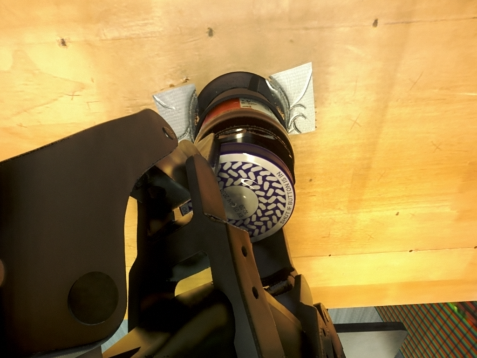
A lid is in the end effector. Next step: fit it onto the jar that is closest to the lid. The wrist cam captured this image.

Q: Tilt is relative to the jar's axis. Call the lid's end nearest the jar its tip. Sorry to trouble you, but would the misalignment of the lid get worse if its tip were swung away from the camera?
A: No

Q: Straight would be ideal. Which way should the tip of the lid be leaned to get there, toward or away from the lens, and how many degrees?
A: Away from the lens, 3.7°

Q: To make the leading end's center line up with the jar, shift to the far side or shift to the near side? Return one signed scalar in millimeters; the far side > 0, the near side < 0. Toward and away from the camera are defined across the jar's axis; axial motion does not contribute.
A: -6.1

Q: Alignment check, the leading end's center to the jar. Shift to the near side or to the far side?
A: near side
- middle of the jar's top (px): [245, 182]
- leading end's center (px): [236, 194]
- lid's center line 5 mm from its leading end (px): [236, 199]
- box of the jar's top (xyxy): [194, 132, 295, 222]
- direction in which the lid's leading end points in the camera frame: [0.00, -0.53, 0.85]
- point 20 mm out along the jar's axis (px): [246, 201]
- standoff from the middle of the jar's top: 3.5 mm
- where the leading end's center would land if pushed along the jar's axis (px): [236, 191]
